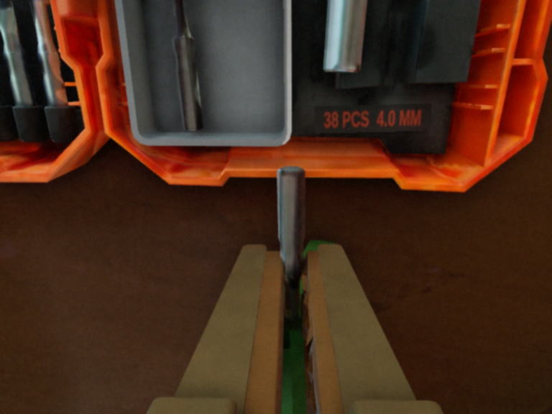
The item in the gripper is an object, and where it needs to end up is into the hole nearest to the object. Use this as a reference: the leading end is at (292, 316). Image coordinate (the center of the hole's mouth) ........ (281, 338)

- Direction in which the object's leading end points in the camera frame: [0.02, 0.94, 0.33]
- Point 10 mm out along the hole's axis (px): (279, 290)
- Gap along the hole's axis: 2.4 mm
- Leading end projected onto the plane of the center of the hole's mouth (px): (292, 327)
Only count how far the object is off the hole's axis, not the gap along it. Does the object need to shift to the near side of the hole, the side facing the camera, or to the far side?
near
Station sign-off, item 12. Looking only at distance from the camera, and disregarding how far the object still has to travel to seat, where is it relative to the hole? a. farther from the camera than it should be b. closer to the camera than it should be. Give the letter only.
a
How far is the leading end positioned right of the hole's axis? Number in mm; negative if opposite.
+2.2
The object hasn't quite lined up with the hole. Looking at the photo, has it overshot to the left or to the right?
It has overshot to the right.
